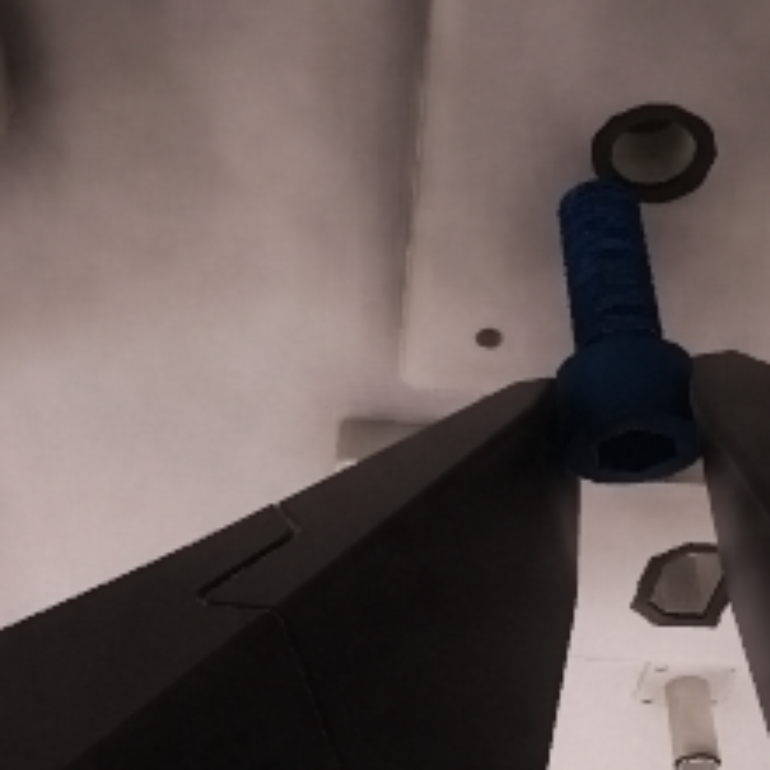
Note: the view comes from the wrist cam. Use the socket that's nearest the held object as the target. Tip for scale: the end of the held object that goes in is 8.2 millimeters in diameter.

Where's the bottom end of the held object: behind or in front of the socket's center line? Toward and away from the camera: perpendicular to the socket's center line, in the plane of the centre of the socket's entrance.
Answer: behind
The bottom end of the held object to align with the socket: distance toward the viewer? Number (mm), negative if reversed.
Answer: +2
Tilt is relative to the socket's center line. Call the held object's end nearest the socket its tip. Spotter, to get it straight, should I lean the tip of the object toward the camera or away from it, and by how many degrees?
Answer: Away from the camera, 11°
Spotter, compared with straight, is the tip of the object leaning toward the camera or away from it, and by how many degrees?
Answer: Toward the camera, 11°
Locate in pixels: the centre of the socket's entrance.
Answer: (653, 155)
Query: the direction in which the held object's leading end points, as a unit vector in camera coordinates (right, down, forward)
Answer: [-0.08, -0.79, 0.61]
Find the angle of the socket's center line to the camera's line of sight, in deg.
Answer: 37°
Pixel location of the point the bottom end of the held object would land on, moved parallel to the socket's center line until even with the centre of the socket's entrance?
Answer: (595, 181)
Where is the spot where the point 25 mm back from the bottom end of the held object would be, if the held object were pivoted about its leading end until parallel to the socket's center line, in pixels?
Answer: (618, 392)
